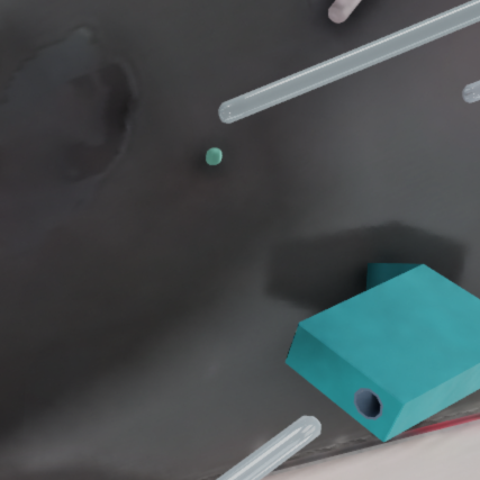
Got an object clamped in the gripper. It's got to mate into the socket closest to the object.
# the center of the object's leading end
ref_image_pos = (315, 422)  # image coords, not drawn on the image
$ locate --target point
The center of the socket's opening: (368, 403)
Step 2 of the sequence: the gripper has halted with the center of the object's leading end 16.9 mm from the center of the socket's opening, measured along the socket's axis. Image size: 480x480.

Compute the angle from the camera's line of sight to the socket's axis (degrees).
47
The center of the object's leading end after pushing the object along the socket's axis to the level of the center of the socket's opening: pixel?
(359, 398)
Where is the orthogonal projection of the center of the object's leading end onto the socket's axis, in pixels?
(323, 427)
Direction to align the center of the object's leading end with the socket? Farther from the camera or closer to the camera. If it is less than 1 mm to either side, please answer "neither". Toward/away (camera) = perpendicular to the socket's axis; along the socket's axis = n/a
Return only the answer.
closer
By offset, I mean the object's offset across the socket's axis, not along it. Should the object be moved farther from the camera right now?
No
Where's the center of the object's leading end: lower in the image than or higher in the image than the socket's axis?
higher
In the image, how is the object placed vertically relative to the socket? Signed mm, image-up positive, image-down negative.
+2.3 mm
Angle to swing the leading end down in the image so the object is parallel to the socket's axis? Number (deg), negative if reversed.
7
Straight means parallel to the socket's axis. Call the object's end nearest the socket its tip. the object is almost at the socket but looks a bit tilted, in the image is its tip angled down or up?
its tip is angled up.
